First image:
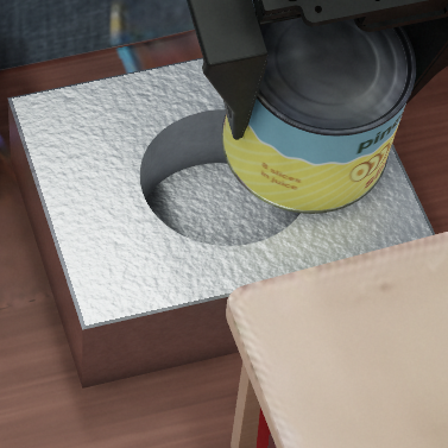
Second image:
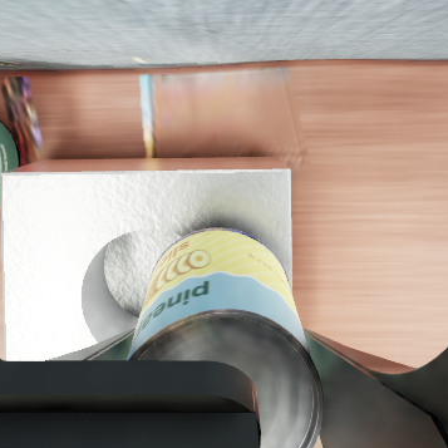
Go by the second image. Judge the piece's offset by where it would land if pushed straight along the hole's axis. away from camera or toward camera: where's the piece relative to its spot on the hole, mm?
toward camera, 11.5 mm
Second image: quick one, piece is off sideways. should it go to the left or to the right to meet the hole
to the left
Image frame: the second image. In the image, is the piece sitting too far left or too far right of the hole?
Right
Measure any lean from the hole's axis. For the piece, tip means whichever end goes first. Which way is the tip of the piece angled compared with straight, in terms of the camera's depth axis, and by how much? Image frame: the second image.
Toward the camera, 7°
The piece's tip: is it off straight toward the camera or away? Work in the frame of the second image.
Toward, by 7°.
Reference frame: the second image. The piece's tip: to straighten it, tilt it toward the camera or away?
Away, by 7°.
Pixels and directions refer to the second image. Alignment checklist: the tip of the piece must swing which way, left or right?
right
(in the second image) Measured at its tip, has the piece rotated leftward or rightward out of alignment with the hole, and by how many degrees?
Leftward, 2°
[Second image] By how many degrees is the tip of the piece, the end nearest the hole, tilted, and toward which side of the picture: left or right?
2° to the left
